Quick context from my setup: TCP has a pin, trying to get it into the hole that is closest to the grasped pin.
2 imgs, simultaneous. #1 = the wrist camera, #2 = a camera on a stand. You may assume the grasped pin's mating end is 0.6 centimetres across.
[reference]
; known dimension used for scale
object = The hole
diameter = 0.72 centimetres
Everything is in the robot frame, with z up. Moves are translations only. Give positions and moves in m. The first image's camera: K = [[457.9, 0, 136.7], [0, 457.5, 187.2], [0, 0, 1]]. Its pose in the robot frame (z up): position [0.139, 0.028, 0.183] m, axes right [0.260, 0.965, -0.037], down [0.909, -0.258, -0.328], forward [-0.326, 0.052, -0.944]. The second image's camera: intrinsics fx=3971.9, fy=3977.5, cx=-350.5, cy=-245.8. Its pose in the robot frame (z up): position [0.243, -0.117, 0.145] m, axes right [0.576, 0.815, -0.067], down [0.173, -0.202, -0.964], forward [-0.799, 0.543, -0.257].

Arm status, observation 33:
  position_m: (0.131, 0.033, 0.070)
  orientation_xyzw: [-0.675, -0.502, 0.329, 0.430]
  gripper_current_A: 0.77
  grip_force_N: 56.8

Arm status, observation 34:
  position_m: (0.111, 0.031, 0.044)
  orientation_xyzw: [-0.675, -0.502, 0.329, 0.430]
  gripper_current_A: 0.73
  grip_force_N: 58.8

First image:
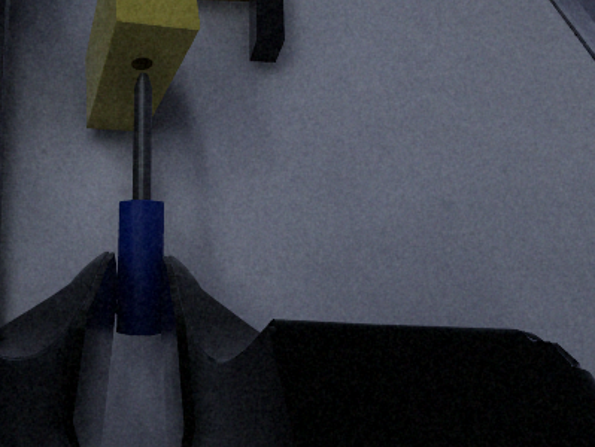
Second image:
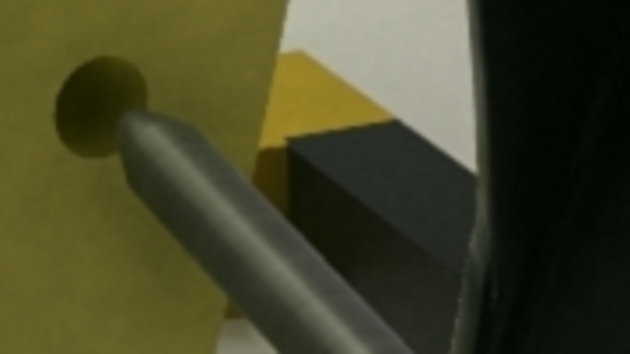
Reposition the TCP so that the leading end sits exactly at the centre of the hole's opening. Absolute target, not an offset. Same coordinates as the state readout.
(0.107, 0.032, 0.044)

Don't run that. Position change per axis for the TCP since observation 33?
(-0.020, -0.002, -0.026)
